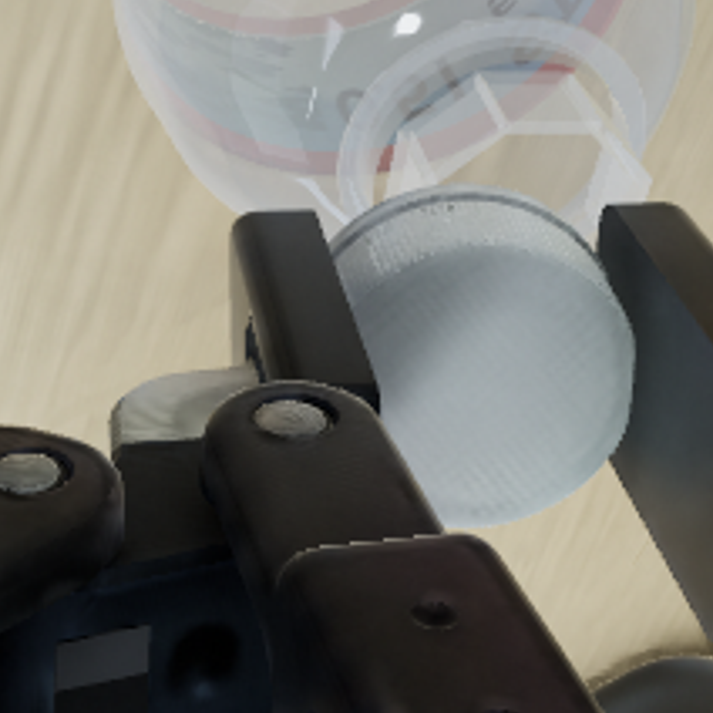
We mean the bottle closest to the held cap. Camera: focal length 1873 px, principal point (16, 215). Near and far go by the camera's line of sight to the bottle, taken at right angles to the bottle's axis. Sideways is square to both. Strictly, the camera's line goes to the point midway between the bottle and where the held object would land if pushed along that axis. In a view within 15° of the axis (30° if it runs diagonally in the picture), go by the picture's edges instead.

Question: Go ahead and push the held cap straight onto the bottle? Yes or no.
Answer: No. Tilt the held cap's tail end 15° away from the camera, pivoting on its leading end. Shift the held cap 11 mm right. Then slide it straight on.
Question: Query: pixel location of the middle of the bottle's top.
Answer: (527, 220)
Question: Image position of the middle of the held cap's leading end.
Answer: (449, 330)
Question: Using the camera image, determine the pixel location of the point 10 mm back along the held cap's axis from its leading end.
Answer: (472, 380)
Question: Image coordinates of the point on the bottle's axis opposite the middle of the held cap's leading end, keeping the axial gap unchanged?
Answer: (559, 280)
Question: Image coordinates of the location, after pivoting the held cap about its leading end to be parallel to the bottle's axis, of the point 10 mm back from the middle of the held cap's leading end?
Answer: (481, 402)
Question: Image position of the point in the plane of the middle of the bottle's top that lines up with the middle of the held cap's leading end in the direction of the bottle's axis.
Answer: (422, 269)
